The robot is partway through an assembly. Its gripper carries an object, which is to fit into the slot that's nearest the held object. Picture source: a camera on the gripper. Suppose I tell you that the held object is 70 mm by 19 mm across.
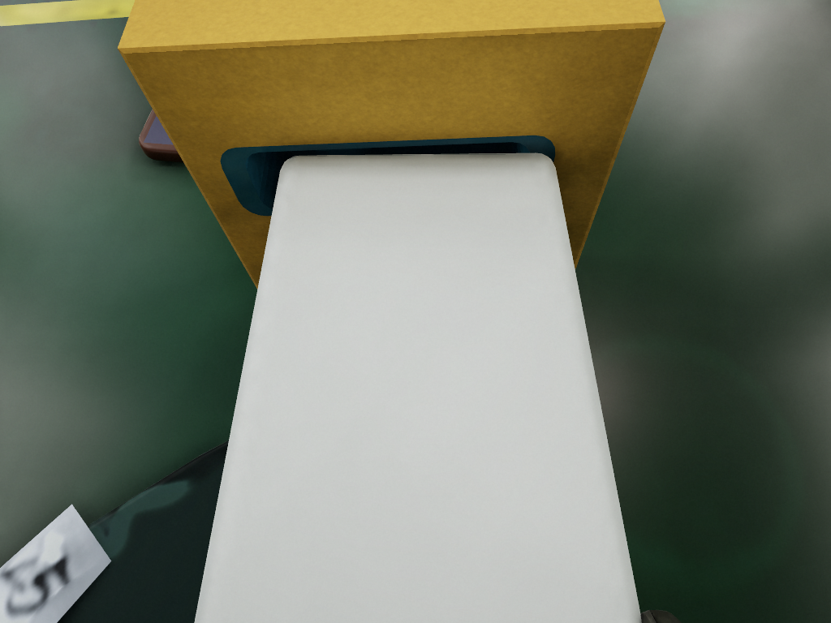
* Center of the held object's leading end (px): x=417, y=174
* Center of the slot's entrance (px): x=388, y=179
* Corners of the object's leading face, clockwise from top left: x=285, y=151, x=549, y=148, x=539, y=194, x=297, y=197
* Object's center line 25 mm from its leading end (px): x=417, y=246
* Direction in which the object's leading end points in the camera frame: [0.00, -0.83, 0.55]
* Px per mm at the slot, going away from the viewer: 2.5
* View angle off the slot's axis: 49°
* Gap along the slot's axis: 1.5 mm
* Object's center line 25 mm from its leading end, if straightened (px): x=418, y=252
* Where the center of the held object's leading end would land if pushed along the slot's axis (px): x=417, y=169
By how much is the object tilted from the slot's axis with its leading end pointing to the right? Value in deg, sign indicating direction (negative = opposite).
+1
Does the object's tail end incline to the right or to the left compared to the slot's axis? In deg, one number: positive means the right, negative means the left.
-1
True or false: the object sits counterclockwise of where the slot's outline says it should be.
False.
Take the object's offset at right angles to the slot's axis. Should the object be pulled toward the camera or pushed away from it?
pushed
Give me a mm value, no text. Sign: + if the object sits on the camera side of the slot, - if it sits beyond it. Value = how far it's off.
3.9
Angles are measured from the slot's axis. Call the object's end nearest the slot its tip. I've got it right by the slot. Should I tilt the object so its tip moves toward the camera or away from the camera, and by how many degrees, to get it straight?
Tip toward the camera, 5°
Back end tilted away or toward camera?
toward
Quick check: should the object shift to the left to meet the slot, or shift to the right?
It should shift to the left.
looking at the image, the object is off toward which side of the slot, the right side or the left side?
the right side
